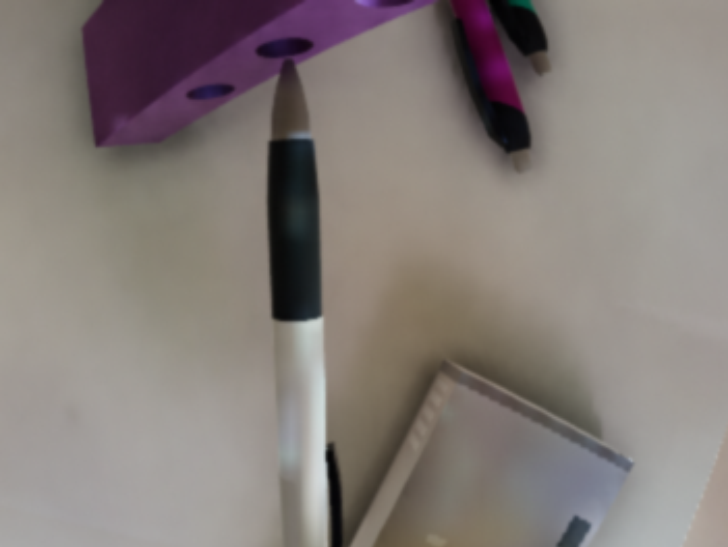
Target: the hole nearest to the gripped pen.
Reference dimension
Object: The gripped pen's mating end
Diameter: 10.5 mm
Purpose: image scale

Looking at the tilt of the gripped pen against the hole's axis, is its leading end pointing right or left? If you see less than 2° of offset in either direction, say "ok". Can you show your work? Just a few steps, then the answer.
Leading end at (288,59)
50 mm back along its center line: (296,293)
If it were straight, that would be at (321,294)
The difference has a component of 25.5 px left
At about 4.88 px/mm, that's 25.5 / 4.88 = 5.2 mm
Its back end leans asin(5.2 / 50) = 6° that way, so its leading end points right
Final answer: Right
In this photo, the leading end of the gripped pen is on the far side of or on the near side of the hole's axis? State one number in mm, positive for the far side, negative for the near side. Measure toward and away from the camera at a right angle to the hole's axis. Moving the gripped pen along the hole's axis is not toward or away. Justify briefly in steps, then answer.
Leading end at (288,59), hole at (284,48)
Gap along the axis ≈ 3.7 mm
Pushed straight in, it lands at (285,42)
Its miss has a component of 5.0 px to the near side
Scale that way ≈ 1.58 px/mm
Offset = 5.0 / 1.58 = 3.2 mm
Final answer: -3.2
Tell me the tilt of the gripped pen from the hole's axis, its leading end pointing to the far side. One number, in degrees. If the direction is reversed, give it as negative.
-8
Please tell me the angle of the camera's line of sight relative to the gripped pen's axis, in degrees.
79°
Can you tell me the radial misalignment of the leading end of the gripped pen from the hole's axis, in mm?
3.2 mm
